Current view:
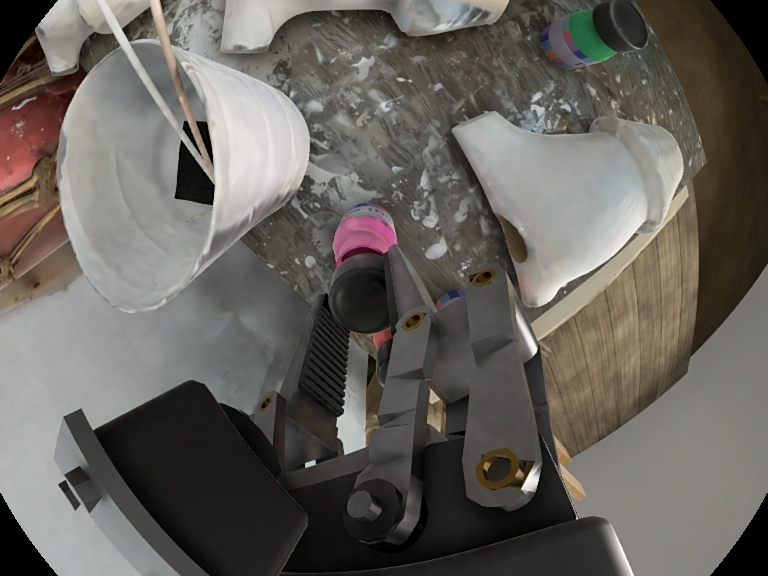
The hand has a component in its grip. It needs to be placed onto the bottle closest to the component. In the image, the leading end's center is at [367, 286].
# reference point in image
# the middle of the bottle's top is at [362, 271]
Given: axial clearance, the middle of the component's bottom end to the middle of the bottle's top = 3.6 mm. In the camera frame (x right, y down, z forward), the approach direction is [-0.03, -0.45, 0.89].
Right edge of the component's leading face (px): [402, 288]
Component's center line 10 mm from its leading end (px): [366, 296]
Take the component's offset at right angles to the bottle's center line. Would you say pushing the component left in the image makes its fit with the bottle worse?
No
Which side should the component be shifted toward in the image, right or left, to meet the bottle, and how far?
Left, 3 mm
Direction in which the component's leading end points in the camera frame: [-0.04, -0.46, 0.89]
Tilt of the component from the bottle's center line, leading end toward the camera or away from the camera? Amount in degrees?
1° toward
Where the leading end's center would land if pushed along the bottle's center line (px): [367, 283]
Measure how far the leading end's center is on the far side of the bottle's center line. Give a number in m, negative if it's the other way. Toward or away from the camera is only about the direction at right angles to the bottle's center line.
0.006
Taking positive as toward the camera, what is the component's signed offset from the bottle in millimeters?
-6 mm
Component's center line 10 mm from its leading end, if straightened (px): [366, 295]
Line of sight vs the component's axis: 27°
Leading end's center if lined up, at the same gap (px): [362, 274]
